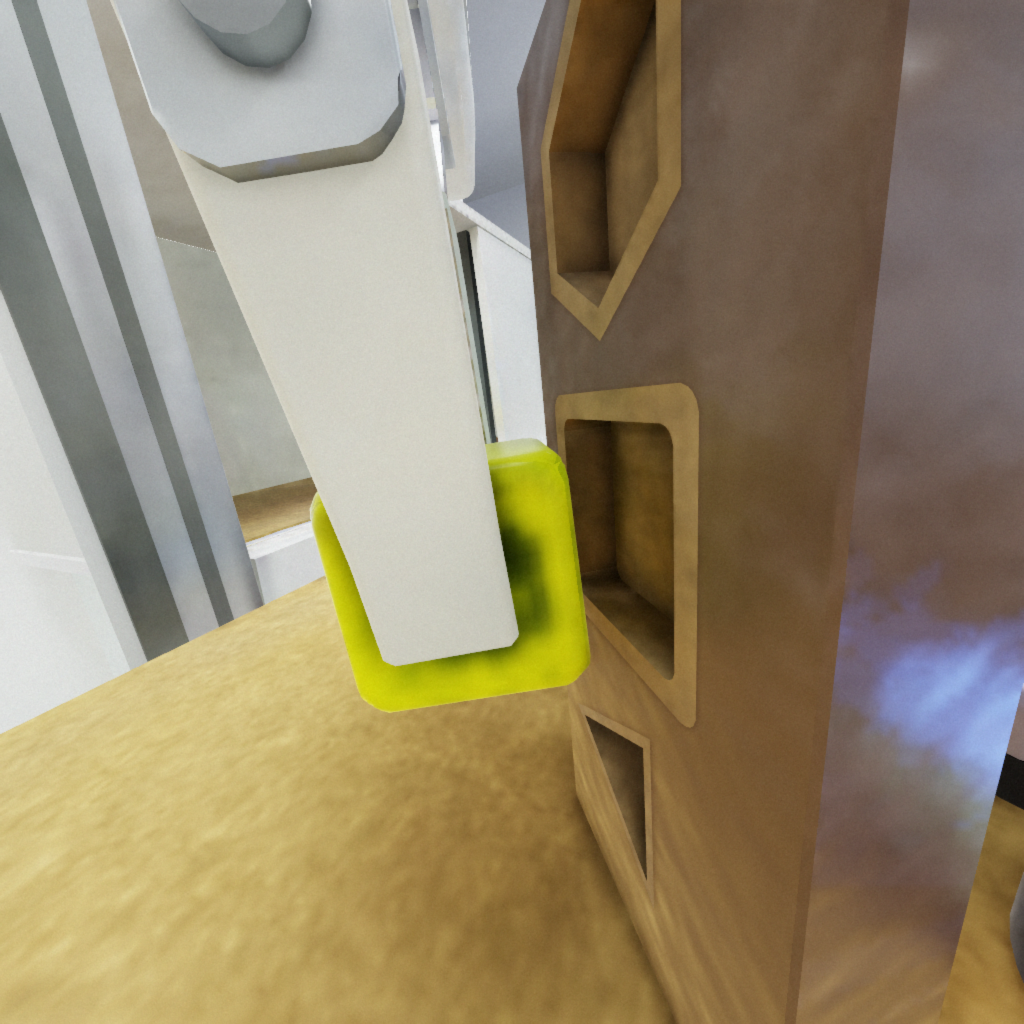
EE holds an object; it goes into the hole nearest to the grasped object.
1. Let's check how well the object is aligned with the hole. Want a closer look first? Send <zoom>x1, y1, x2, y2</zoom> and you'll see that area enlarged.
<zoom>290, 330, 830, 870</zoom>
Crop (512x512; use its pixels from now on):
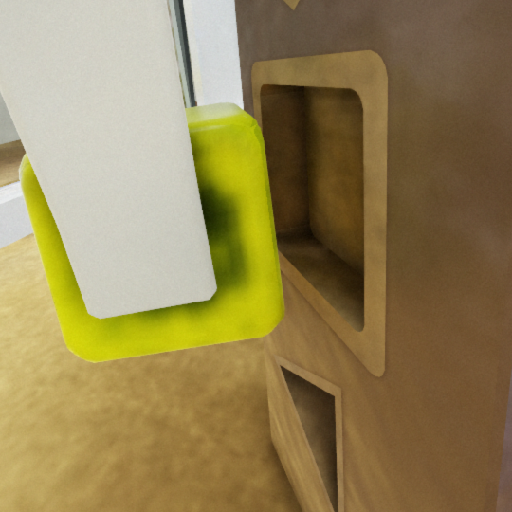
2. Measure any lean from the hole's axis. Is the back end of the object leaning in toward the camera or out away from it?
away
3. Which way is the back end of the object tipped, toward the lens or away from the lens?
Away from the lens
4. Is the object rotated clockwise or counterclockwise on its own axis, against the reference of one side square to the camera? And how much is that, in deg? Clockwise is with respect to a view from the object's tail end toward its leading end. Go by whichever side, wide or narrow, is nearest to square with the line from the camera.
Clockwise, 18.7°
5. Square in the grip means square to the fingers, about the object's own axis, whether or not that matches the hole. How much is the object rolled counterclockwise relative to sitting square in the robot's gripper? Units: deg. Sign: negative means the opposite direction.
2.2
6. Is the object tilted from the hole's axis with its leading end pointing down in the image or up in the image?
Down
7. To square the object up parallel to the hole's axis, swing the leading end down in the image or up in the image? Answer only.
Up
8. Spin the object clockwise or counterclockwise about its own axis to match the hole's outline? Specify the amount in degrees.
Clockwise, 1.5°
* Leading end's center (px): [260, 198]
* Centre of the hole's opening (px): [302, 189]
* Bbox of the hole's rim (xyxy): [259, 83, 364, 340]
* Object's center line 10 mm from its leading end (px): [206, 207]
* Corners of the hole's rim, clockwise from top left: [259, 83], [363, 88], [364, 340], [270, 242]
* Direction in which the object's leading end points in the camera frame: [0.99, -0.16, -0.01]
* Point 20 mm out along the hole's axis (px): [199, 208]
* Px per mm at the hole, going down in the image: 5.3
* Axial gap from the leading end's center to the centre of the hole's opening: 8.5 mm
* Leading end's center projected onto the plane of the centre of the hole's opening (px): [302, 190]
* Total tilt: 12.2°
